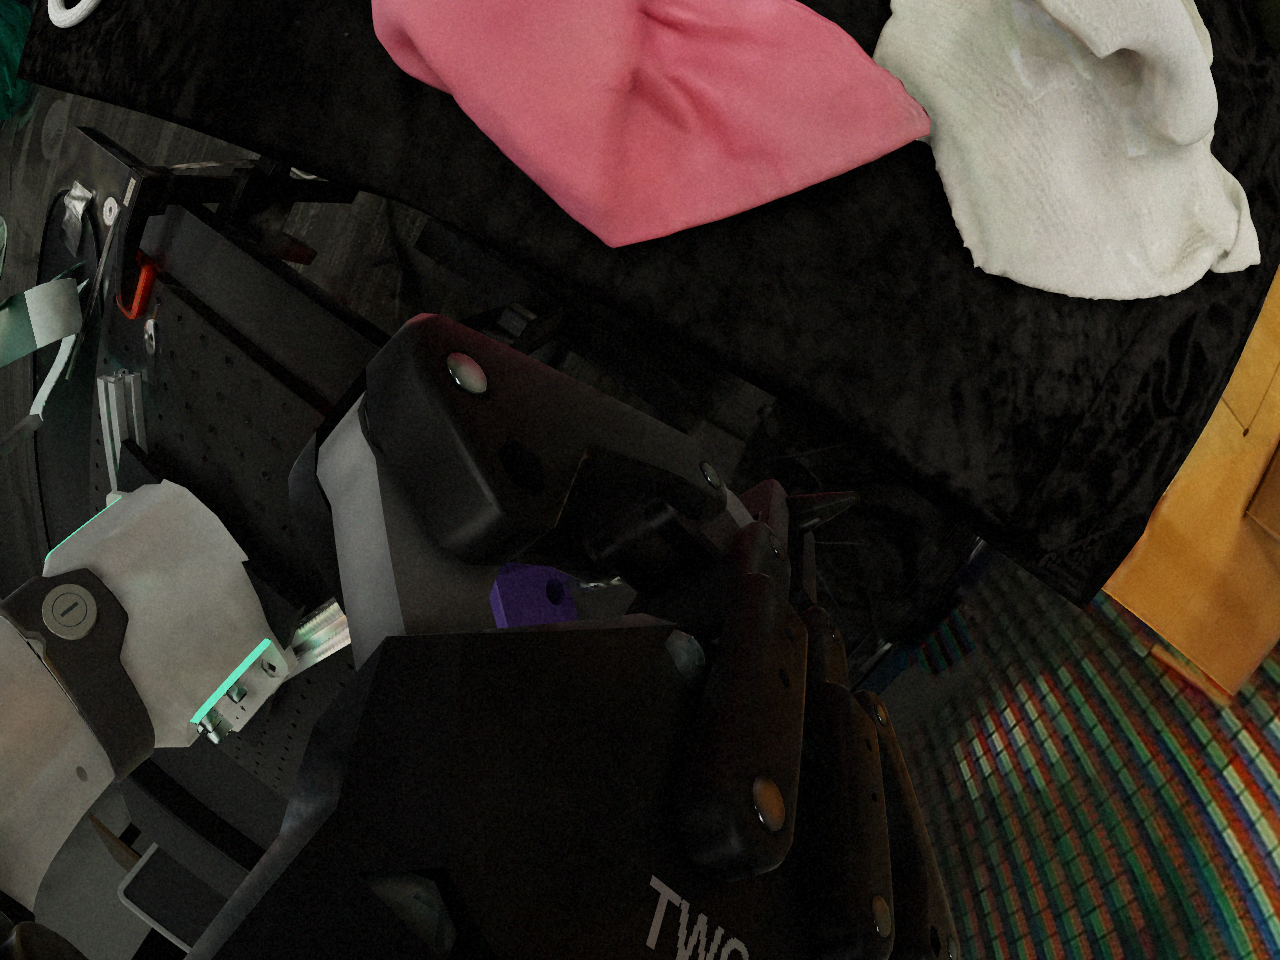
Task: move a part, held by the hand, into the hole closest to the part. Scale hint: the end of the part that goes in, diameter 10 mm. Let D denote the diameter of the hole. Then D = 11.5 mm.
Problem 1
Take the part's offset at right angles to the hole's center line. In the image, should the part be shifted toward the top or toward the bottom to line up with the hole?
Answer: Toward the bottom
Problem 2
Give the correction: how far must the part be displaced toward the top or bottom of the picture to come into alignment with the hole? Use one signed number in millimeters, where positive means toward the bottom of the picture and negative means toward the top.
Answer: +2 mm
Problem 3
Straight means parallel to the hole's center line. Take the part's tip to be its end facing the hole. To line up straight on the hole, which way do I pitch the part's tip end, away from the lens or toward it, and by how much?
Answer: Toward the lens, 24°
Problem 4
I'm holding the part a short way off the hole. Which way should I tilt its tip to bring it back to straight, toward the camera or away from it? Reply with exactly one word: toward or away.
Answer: toward
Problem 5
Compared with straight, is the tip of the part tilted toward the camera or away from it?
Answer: The tip is tilted 24° away from the camera.
